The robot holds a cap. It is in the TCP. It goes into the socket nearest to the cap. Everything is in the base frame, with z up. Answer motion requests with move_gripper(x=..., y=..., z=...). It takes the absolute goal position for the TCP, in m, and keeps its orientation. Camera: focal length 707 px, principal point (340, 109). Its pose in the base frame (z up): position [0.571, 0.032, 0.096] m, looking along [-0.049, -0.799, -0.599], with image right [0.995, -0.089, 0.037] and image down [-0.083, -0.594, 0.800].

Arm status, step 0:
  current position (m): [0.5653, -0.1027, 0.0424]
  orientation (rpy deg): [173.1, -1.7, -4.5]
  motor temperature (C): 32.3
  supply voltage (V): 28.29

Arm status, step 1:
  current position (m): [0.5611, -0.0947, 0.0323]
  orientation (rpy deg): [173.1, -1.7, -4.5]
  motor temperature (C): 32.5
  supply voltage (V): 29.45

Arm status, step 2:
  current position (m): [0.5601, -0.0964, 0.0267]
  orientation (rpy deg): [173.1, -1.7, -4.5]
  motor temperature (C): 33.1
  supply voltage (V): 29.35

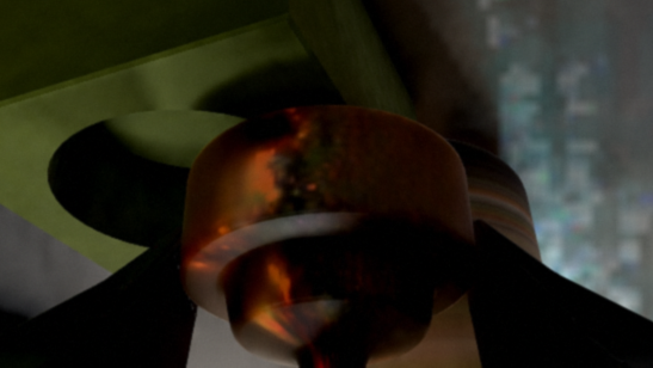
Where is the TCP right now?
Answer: [0.5601, -0.0964, 0.0267]
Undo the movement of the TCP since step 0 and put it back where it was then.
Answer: move_gripper(x=0.5653, y=-0.1027, z=0.0424)
